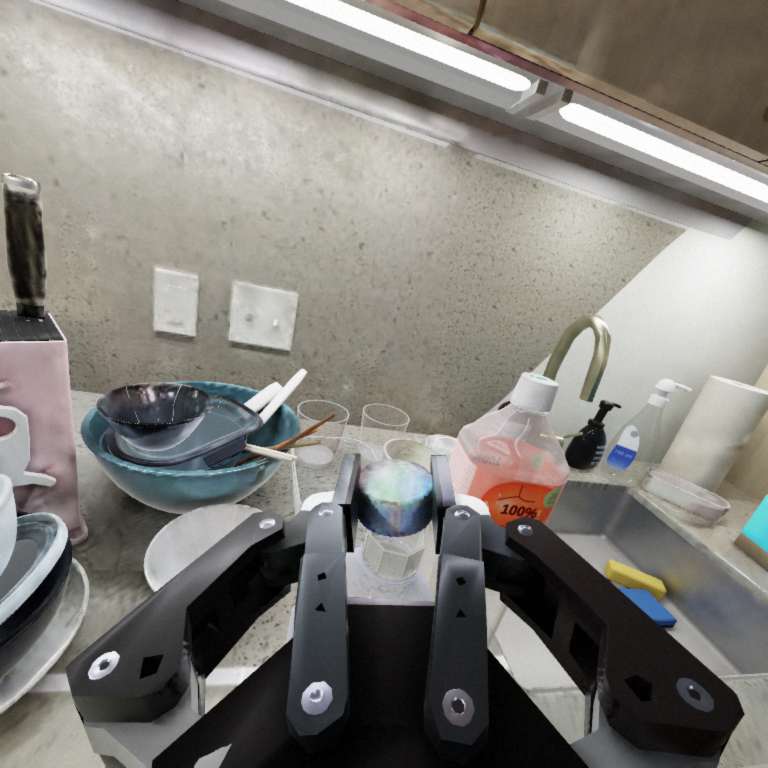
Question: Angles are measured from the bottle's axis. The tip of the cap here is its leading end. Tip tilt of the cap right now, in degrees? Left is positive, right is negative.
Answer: -13°
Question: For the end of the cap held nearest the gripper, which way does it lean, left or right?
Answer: left
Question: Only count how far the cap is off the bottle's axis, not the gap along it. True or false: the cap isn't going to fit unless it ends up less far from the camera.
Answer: False
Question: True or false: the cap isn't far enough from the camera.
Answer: True
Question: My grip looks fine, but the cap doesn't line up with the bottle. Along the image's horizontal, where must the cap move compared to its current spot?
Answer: To the right of it.
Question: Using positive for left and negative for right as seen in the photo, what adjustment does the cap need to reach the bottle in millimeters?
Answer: -3.8 mm
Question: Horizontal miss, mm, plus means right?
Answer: -3.8 mm
